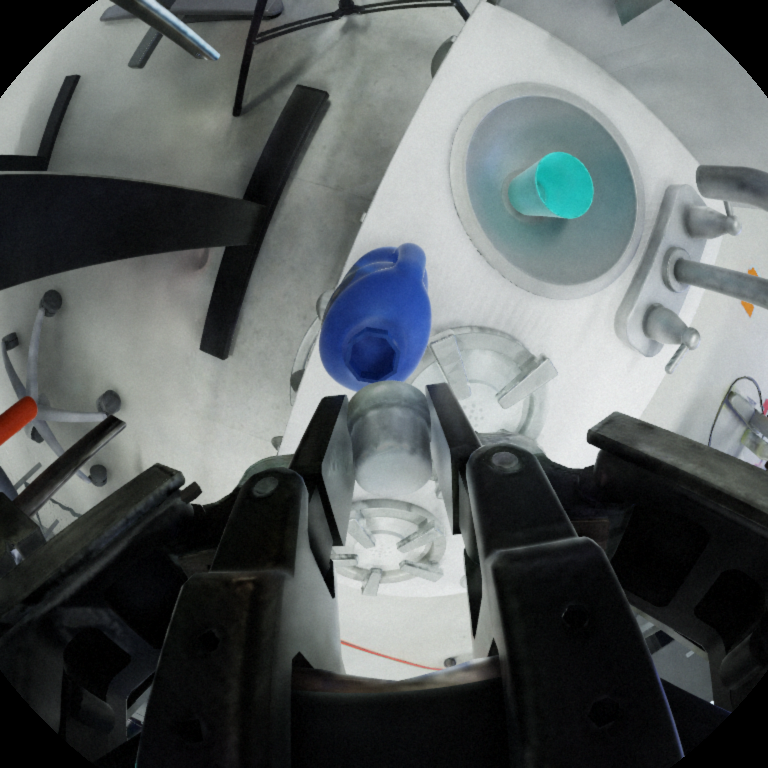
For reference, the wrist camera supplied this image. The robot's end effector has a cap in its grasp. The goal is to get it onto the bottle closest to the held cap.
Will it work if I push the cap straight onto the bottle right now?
Not yet. Tilt the cap's rear end 2° to the left and 10° nearer to the camera, pivoting on its leading end. Move the cap 5.3 mm to the left and 8.8 mm nearer to the camera. Then slide it straight on.
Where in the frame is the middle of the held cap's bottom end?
[388, 413]
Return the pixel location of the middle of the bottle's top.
[372, 358]
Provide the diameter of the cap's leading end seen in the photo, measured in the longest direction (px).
84 px
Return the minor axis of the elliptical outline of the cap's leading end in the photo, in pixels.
64 px
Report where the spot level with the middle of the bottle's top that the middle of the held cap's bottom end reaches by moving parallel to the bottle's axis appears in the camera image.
[387, 382]
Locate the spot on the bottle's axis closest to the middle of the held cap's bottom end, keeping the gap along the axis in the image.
[370, 386]
